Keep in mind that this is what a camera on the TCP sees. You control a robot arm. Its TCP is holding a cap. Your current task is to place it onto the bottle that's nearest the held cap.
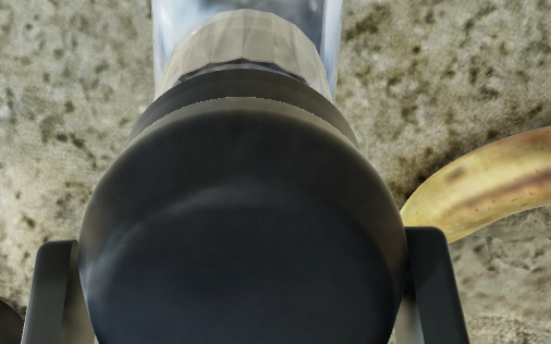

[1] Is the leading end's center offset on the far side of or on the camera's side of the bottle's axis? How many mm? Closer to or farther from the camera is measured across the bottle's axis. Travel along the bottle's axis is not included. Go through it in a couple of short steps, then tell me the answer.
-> Leading end at [239, 183], bottle at [239, 154]
Gap along the axis ≈ 18.2 mm
Pushed straight on, it lands at [241, 142]
Its miss has a component of 11.9 px towards the camera
Scale that way ≈ 4.05 px/mm
Offset = 11.9 / 4.05 = 2.9 mm
Final answer: Camera's side, 2.9 mm

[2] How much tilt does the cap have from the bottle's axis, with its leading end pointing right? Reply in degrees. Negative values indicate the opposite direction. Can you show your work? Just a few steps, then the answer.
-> Leading end at [239, 183]
30 mm back along its center line: [238, 271]
If it were straight, that would be at [235, 274]
The difference has a component of 3.1 px right
At about 6.3 px/mm, that's 3.1 / 6.3 = 0.5 mm
Its tail end leans asin(0.5 / 30) = 1° that way, so its leading end points left
Final answer: -1
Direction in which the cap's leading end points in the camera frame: [0.10, -0.46, 0.88]
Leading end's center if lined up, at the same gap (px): [237, 195]
